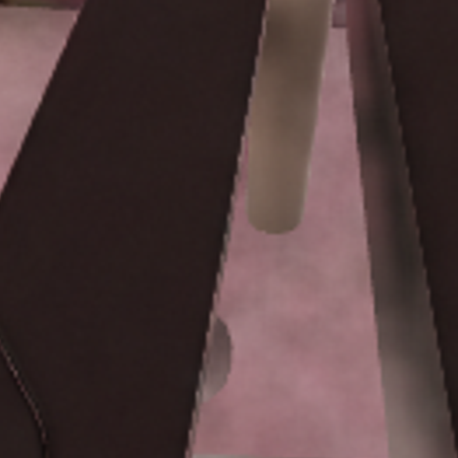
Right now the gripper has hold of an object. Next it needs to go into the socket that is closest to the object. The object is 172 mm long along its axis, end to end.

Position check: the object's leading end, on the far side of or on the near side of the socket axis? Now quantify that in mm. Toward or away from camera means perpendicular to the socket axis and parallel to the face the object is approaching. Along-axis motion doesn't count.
Far side, 1 mm

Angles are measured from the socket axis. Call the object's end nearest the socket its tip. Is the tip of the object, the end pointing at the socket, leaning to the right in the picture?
Yes

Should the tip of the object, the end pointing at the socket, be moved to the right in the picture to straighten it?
No
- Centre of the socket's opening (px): [177, 352]
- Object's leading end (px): [274, 212]
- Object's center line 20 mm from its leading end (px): [289, 60]
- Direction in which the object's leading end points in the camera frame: [-0.06, 0.67, 0.74]
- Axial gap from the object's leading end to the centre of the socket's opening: 22 mm
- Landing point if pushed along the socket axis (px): [246, 349]
